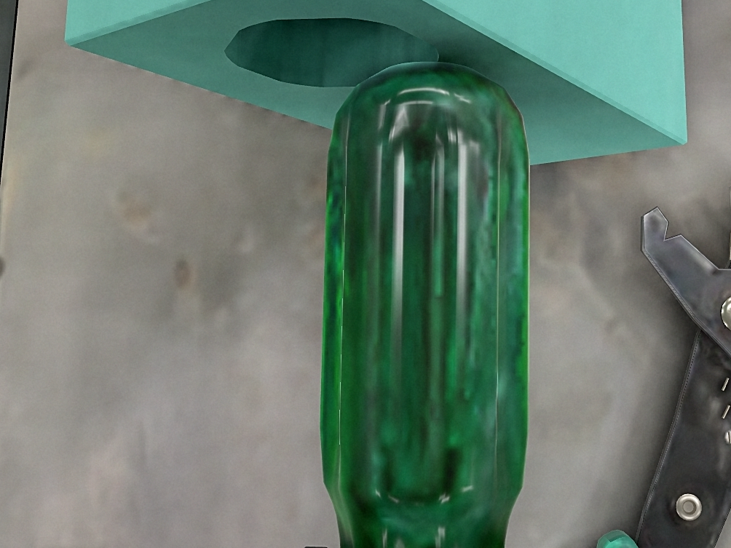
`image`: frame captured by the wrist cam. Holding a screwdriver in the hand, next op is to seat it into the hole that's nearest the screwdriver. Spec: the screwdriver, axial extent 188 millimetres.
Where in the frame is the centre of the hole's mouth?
[332, 56]

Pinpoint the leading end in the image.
[429, 71]

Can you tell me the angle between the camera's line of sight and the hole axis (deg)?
71°

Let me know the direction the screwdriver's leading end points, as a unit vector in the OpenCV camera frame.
[0.01, -0.99, 0.17]

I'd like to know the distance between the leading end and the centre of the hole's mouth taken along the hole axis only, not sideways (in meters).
0.0011 m

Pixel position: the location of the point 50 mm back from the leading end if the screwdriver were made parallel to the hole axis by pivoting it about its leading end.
[426, 501]

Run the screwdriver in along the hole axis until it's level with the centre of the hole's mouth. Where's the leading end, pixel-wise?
[429, 62]

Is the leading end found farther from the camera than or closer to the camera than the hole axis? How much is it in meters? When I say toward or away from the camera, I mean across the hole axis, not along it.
farther, 0.0012 m

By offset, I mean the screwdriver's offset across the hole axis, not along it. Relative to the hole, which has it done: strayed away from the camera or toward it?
away

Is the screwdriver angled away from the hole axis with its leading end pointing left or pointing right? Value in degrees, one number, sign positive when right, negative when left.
0
